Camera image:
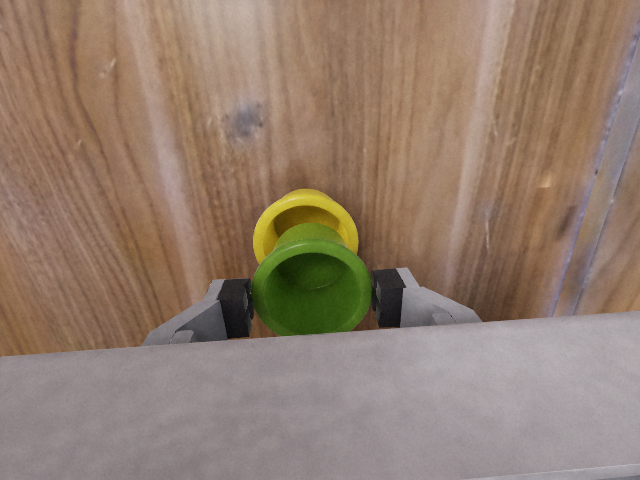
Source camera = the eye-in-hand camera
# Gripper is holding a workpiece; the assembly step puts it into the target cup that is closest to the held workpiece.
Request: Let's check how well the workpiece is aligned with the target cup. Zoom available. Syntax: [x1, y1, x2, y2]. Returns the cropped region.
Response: [220, 170, 380, 330]
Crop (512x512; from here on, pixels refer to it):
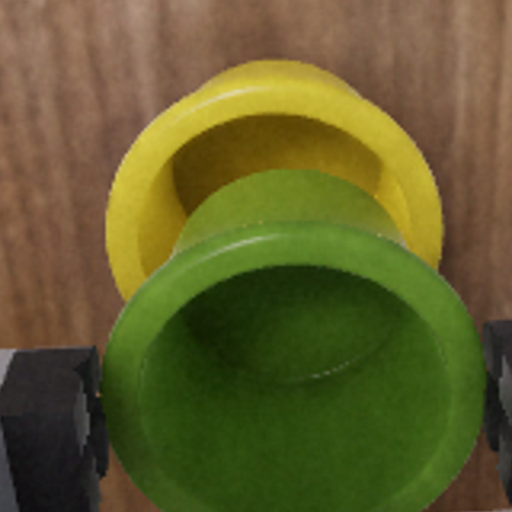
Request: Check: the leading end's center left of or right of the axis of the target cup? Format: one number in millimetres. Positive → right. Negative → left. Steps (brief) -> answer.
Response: Leading end at (290, 279), target cup at (275, 245)
Gap along the axis ≈ 1.5 mm
Pushed straight in, it lands at (290, 275)
Its miss has a component of 15.8 px right
Scale that way ≈ 6.12 px/mm
Offset = 15.8 / 6.12 = 2.6 mm
Answer: 2.6
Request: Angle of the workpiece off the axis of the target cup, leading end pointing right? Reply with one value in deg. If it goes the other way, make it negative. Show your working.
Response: Leading end at (290, 279)
30 mm back along its center line: (294, 380)
If it were straight, that would be at (291, 380)
The difference has a component of 2.9 px right
At about 7.33 px/mm, that's 2.9 / 7.33 = 0.4 mm
Its rear end leans asin(0.4 / 30) = 1° that way, so its leading end points left
Answer: -1
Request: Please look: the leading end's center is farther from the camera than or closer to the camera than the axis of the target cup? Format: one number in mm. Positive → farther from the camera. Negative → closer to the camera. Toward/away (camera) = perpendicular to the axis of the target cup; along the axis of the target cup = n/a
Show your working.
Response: Leading end at (290, 279), target cup at (275, 245)
Gap along the axis ≈ 1.5 mm
Pushed straight in, it lands at (290, 275)
Its miss has a component of 29.9 px farther from the camera
Scale that way ≈ 5.49 px/mm
Offset = 29.9 / 5.49 = 5.4 mm
Answer: 5.4
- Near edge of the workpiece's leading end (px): (292, 166)
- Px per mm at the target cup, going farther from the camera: 5.6
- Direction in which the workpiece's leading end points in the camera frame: [-0.04, -0.41, 0.91]
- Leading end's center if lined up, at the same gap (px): (275, 249)
